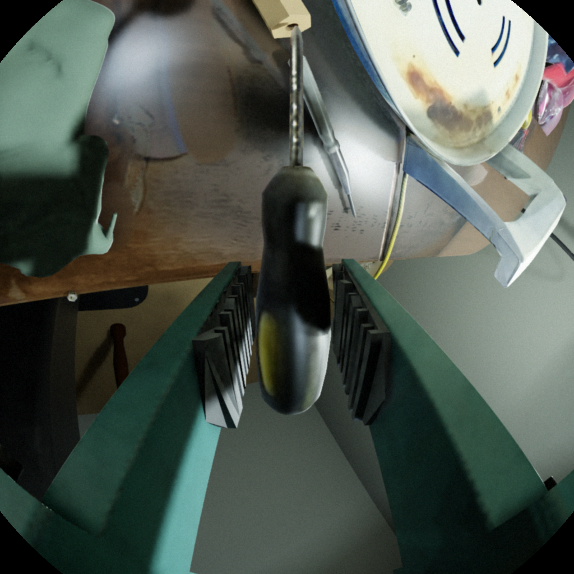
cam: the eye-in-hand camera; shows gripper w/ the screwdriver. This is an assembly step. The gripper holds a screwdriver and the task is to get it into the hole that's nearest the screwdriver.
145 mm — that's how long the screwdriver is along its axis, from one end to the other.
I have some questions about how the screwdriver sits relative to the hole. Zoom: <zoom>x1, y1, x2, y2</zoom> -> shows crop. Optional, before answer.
<zoom>270, 0, 380, 110</zoom>
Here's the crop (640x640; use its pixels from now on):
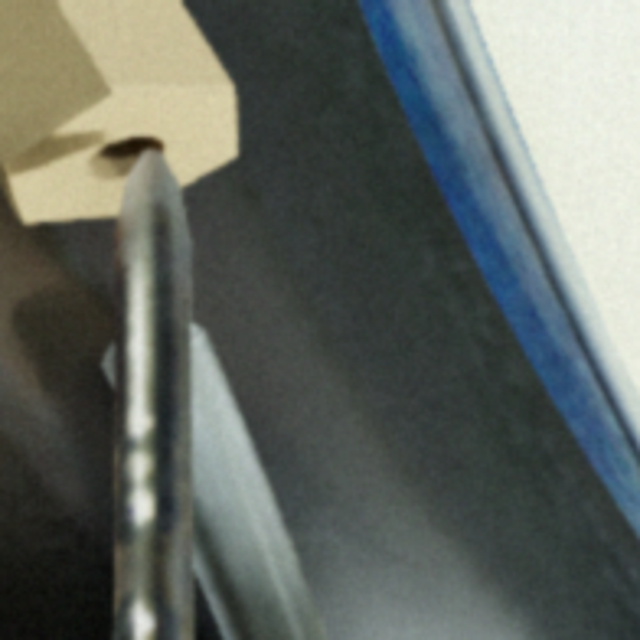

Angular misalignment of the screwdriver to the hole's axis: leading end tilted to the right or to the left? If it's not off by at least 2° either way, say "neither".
right

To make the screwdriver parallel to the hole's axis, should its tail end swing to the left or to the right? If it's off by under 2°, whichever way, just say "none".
right

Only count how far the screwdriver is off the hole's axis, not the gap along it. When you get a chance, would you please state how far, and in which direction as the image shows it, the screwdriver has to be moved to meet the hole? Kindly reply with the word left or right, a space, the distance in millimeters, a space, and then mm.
left 2 mm

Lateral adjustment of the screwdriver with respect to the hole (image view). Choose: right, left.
Left

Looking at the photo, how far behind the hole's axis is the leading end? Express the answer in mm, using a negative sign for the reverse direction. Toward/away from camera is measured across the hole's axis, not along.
-4

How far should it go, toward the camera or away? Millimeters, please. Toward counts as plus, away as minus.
-4 mm

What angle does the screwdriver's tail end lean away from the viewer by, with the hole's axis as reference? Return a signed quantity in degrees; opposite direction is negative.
-12

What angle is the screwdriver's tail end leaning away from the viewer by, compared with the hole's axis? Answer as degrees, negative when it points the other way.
-12
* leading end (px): [152, 154]
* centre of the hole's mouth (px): [125, 158]
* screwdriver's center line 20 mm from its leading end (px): [148, 412]
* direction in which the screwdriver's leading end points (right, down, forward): [0.02, -0.94, -0.35]
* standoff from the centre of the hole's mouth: 3 mm
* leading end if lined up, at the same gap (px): [141, 187]
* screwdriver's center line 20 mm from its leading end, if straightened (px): [288, 410]
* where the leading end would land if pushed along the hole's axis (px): [135, 125]
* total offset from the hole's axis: 4 mm
